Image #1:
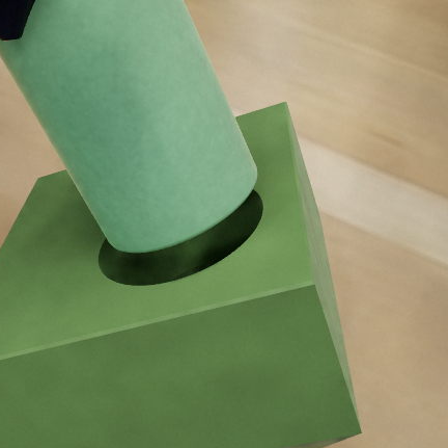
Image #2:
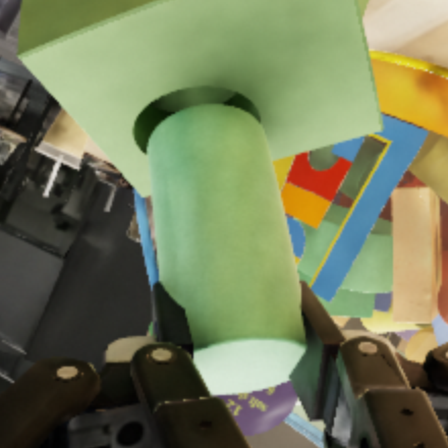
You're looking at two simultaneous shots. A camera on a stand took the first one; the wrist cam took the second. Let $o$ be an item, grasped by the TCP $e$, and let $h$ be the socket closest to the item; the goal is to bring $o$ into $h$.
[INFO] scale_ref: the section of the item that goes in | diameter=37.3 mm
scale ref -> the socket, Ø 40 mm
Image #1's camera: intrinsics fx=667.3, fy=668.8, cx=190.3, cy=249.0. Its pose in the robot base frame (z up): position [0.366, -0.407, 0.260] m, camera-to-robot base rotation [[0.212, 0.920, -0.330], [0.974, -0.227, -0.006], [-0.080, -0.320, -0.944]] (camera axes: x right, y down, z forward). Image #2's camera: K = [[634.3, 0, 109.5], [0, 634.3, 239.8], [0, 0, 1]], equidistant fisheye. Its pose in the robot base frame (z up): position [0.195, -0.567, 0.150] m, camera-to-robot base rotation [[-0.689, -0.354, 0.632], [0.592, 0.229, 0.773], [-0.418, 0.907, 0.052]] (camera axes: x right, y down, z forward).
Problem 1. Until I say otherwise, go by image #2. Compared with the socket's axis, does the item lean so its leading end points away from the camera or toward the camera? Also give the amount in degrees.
away, 5.3°
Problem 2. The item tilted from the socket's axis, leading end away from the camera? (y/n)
yes
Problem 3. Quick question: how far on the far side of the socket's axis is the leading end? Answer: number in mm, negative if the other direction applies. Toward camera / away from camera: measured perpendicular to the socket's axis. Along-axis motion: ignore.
2.1
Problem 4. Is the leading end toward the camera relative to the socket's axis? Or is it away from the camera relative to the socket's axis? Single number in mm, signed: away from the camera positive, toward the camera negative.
2.1
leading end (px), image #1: [182, 204]
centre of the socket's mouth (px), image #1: [178, 229]
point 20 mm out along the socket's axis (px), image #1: [146, 153]
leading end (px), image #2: [206, 145]
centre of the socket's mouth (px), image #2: [197, 129]
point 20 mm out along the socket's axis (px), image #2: [204, 183]
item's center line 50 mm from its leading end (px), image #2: [227, 287]
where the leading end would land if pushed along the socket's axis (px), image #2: [204, 132]
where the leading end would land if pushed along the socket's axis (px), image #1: [189, 222]
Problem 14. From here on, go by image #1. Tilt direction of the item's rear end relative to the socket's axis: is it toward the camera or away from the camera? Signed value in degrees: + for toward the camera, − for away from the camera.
-3.1
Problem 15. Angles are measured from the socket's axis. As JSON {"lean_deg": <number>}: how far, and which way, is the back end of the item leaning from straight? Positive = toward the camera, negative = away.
{"lean_deg": -3.1}
